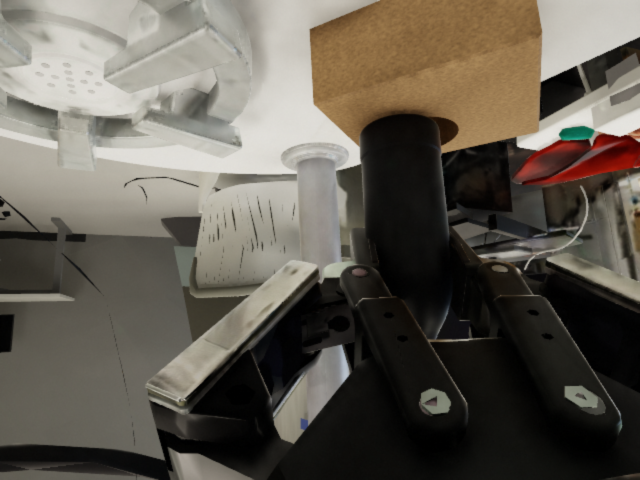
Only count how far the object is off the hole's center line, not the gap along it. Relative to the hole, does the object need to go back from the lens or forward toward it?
Back from the lens, 10 mm.
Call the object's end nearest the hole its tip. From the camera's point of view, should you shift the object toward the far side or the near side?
The far side
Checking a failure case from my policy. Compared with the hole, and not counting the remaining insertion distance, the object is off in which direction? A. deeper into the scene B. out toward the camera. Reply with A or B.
B
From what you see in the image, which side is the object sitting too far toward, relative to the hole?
The left
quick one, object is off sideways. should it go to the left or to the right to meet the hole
to the right
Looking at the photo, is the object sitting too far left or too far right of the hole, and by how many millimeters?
Too far left, 7 mm
